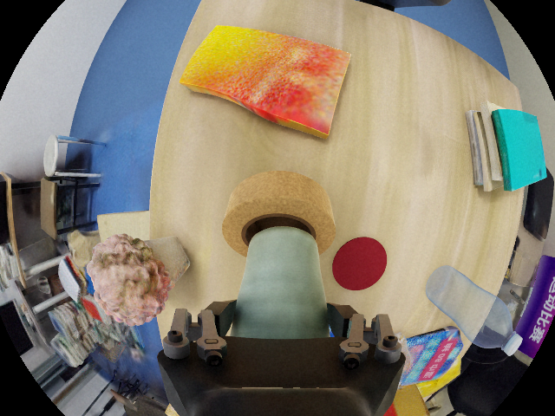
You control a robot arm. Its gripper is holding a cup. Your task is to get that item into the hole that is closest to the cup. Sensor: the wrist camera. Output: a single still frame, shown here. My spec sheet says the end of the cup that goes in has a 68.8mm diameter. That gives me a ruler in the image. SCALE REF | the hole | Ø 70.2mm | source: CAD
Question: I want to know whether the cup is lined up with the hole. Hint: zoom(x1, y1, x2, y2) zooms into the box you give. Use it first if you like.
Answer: zoom(210, 150, 400, 340)
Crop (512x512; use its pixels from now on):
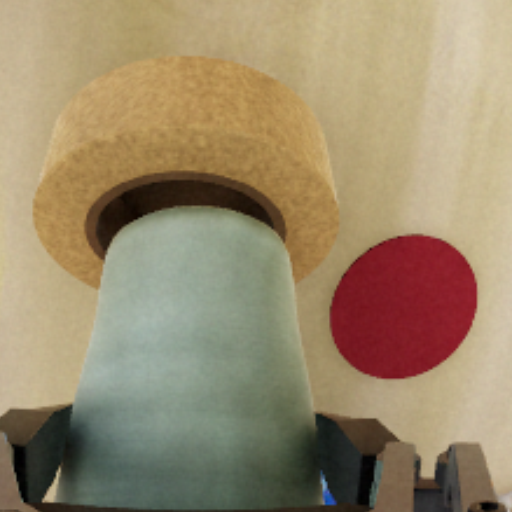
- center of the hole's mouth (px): [185, 238]
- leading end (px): [197, 255]
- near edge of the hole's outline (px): [186, 179]
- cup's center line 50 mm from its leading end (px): [194, 383]
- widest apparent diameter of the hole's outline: 179 px
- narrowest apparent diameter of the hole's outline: 103 px
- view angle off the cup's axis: 56.9°
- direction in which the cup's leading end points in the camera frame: [0.04, -0.73, 0.69]
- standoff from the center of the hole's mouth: 13 mm
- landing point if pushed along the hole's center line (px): [198, 228]
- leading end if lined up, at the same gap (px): [183, 265]

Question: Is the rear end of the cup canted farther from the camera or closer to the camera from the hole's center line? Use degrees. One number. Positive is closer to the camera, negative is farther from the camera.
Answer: -0.6

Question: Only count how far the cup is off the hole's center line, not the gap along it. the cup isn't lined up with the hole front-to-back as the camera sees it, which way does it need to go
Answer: back, away from the camera
